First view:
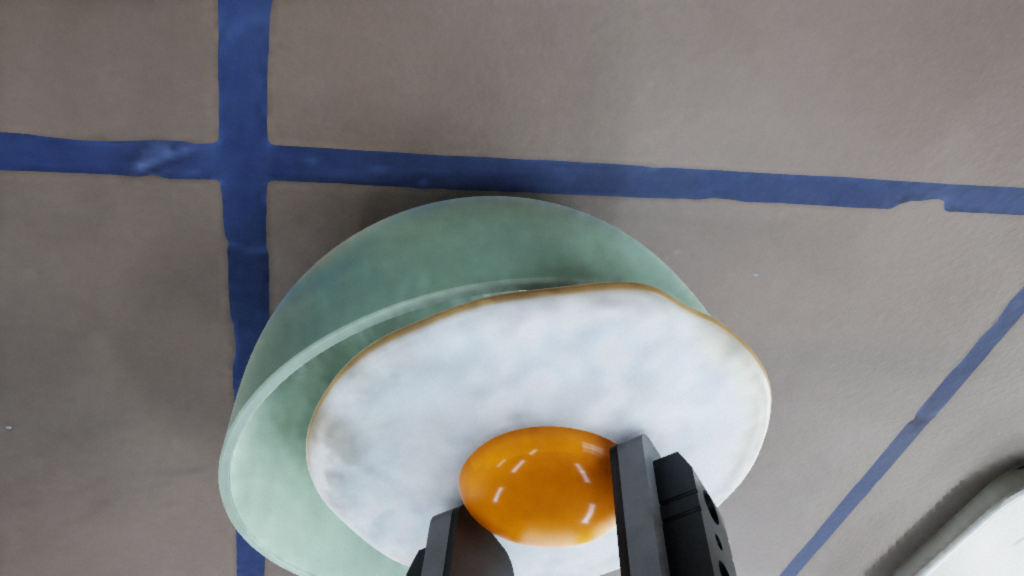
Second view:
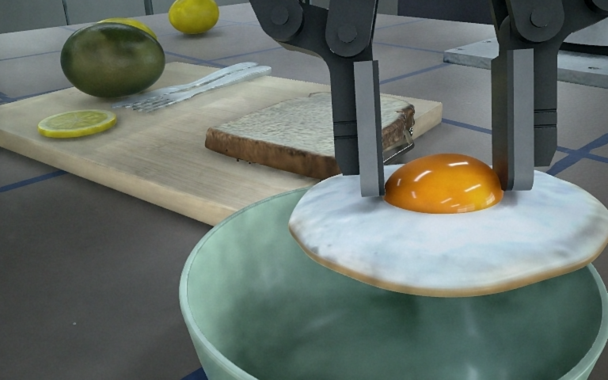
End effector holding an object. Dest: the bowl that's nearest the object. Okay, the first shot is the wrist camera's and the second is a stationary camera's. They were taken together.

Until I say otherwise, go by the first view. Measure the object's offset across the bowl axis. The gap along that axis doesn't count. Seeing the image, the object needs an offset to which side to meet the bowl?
The left

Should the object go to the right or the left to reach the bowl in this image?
The left

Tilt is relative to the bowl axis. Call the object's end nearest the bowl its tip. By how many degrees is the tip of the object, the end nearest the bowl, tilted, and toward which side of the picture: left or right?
5° to the right

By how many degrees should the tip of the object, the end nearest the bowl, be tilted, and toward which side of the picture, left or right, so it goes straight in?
5° to the left

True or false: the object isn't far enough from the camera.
True

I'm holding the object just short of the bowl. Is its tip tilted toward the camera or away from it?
Away from the camera.

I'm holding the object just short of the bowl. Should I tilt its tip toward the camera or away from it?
Toward the camera.

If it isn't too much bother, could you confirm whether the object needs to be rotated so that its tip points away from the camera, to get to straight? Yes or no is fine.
No
